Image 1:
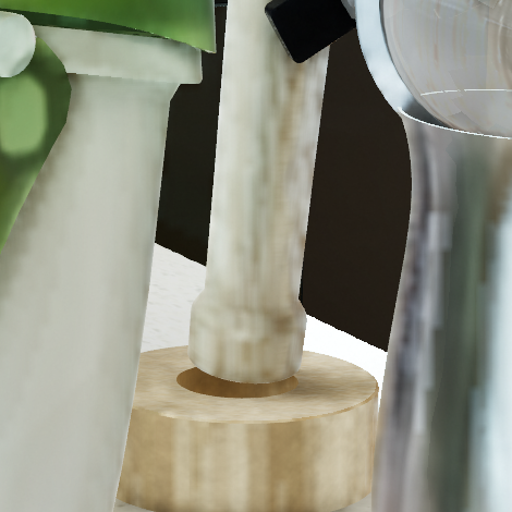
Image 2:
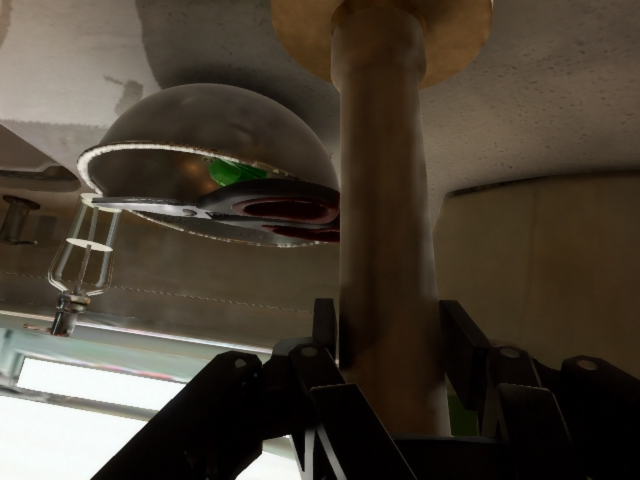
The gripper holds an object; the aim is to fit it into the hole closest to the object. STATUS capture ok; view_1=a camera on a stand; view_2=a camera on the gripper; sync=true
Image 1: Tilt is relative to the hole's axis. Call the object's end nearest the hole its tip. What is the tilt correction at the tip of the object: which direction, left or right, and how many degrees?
Right, 4°
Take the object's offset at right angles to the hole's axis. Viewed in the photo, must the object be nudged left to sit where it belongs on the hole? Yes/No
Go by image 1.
Yes
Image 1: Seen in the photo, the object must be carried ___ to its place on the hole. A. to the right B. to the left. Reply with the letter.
B
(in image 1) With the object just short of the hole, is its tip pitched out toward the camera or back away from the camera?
Back away from the camera
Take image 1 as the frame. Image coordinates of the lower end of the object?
(243, 362)
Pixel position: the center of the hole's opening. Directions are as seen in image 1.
(237, 380)
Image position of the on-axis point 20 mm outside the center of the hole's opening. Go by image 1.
(238, 324)
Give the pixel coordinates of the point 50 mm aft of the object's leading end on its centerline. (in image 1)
(258, 225)
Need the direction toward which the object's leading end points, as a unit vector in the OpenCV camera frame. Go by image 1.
[-0.09, 0.93, 0.37]
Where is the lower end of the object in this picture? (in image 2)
(376, 39)
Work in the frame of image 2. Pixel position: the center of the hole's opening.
(377, 30)
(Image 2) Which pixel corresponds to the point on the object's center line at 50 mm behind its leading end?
(381, 139)
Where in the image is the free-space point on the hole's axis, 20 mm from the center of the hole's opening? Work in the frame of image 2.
(372, 67)
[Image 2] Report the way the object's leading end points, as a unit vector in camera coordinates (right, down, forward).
[0.00, -0.95, 0.30]
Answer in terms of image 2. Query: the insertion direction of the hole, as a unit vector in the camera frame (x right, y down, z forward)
[0.14, -0.95, 0.27]
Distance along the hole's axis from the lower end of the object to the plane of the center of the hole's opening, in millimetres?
6.5 mm
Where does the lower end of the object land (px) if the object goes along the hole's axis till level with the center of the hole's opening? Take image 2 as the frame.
(378, 26)
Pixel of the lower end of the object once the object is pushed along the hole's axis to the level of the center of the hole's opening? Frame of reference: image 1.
(243, 380)
